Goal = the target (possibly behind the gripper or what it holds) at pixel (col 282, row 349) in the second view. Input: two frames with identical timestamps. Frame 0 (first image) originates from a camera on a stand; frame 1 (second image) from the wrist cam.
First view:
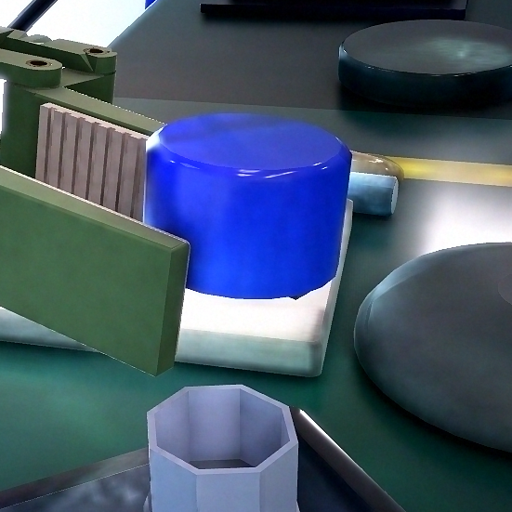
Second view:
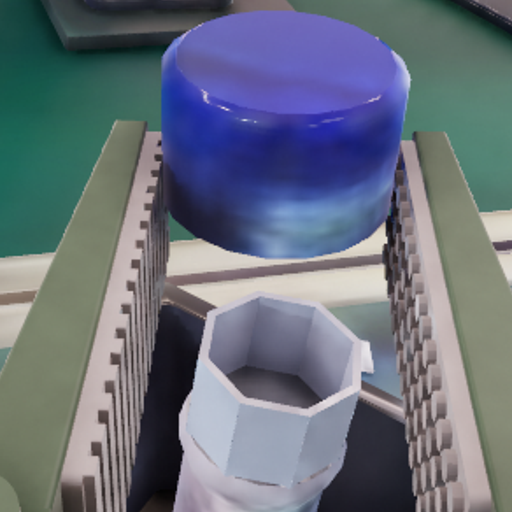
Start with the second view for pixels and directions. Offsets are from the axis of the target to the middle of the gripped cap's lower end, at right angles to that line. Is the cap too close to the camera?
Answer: Yes.
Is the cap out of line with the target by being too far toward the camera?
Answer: Yes
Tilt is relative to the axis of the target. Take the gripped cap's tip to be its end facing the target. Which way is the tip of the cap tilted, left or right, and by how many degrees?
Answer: Right, 6 degrees
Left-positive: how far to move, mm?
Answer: -6.6 mm
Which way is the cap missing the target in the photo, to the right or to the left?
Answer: It's missing it to the left.
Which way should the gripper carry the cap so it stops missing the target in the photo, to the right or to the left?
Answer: It should carry it to the right.
